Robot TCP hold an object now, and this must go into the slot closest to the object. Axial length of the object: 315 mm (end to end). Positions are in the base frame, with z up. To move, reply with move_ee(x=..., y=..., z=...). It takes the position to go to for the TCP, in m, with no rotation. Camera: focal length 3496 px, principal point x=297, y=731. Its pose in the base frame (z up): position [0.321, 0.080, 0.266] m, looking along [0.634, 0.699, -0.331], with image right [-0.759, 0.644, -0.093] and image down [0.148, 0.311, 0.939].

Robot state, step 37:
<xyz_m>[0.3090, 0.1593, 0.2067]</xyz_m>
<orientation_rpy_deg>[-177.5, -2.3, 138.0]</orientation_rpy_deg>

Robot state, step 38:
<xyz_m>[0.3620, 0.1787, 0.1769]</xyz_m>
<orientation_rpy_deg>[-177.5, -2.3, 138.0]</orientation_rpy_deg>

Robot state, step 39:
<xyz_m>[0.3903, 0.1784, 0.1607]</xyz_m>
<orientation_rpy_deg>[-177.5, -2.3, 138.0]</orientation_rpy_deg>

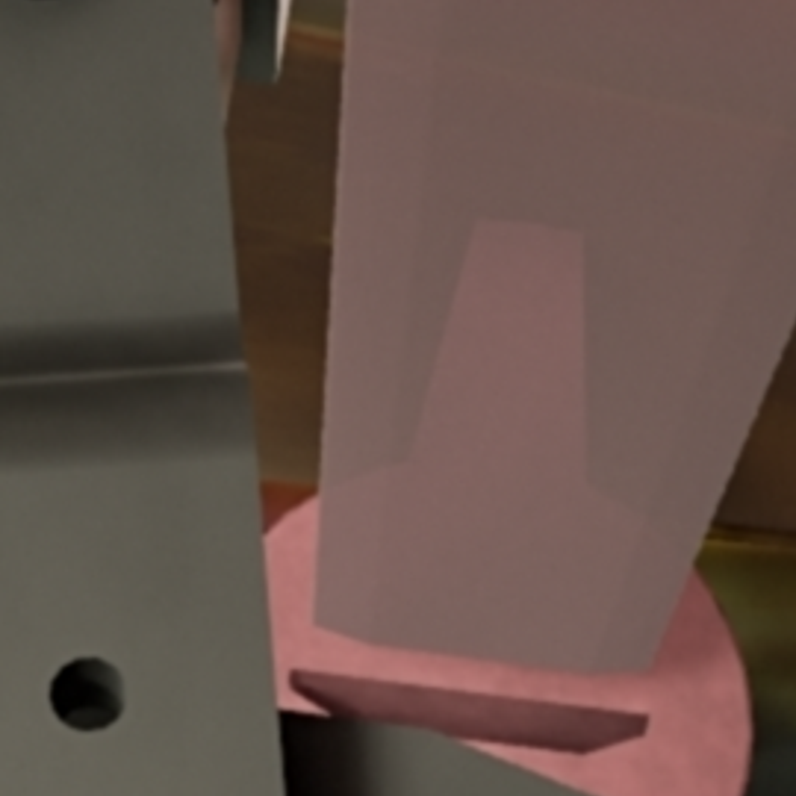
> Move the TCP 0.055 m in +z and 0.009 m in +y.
move_ee(x=0.3903, y=0.1874, z=0.2157)
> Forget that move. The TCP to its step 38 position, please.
move_ee(x=0.3620, y=0.1787, z=0.1769)
